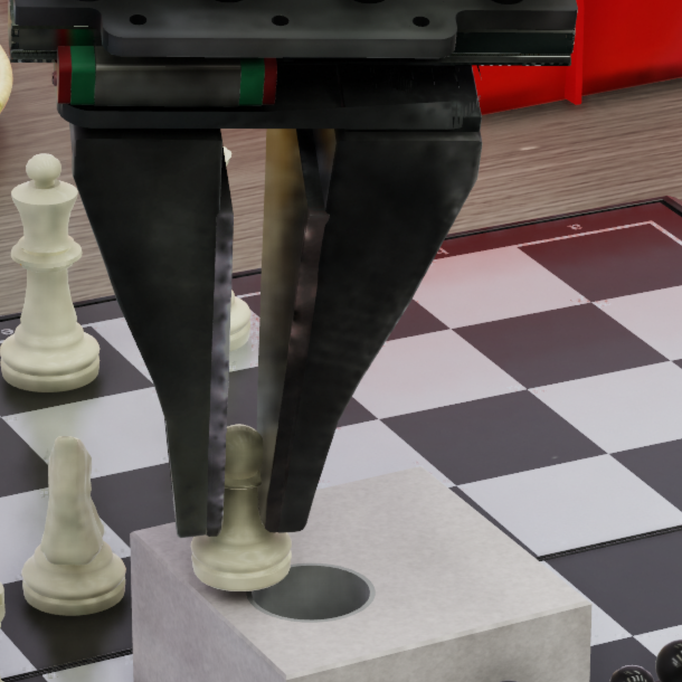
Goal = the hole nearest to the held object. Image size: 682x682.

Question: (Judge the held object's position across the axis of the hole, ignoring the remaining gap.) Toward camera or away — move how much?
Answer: 2.5 mm toward the camera.
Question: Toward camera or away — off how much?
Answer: 2.5 mm away from the camera.
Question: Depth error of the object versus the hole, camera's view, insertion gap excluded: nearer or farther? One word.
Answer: farther
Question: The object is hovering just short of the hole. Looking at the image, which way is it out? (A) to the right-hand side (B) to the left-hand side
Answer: B
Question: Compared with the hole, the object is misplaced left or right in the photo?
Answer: Left
